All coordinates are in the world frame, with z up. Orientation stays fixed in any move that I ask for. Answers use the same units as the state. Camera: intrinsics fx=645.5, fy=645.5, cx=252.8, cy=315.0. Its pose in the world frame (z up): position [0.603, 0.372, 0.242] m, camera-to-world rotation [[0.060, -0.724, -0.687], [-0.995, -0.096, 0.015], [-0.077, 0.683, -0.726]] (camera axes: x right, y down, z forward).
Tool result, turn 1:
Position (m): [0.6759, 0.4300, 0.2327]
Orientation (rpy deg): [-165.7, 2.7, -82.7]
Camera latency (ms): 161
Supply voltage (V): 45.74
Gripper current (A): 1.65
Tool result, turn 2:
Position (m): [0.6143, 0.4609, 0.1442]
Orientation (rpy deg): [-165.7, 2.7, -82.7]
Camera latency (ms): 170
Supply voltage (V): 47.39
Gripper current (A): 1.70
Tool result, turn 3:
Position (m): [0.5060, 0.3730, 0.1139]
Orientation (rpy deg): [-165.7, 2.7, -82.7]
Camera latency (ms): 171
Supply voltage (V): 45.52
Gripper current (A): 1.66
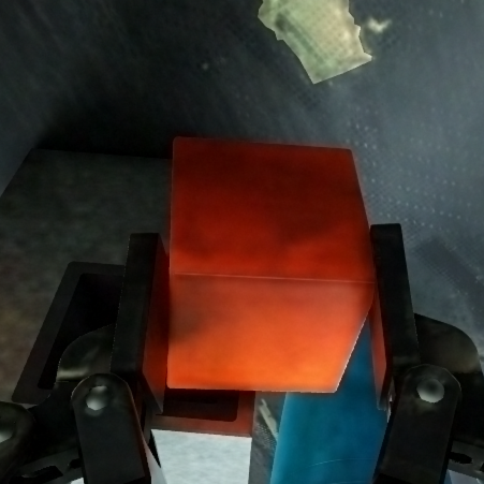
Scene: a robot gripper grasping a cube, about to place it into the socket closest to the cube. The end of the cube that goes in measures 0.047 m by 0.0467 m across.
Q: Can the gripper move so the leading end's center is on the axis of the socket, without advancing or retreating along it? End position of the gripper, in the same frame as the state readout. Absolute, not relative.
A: [0.5057, 0.4051, 0.1122]
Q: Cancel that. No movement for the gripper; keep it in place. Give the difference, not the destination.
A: [0.0000, 0.0000, 0.0000]
